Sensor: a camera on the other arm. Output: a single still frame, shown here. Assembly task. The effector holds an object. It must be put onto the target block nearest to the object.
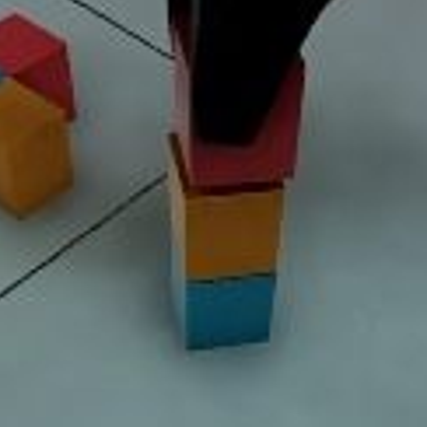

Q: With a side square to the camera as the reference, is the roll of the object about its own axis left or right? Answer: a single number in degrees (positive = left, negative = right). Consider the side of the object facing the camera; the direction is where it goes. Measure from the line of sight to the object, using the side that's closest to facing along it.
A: -11.7
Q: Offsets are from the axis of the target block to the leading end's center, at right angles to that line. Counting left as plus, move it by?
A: 3.0 mm
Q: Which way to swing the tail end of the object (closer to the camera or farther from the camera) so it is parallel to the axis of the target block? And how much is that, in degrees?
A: Closer, 3.6°
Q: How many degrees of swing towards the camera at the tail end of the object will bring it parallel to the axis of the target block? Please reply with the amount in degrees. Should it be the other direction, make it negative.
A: 3.6
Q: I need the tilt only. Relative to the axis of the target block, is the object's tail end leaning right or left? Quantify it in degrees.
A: Left, 0.9°
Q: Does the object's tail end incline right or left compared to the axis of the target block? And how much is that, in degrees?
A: Left, 0.9°
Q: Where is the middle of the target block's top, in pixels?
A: (225, 160)
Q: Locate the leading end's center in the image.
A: (233, 152)
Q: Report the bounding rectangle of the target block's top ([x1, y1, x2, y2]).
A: [167, 123, 286, 200]
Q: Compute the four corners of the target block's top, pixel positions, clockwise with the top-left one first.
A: (167, 132), (264, 123), (286, 189), (184, 200)
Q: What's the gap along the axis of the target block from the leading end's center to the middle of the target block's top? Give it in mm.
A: 2.8 mm
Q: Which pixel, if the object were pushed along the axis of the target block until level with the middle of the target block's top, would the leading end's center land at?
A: (233, 159)
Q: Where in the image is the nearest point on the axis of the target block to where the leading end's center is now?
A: (225, 153)
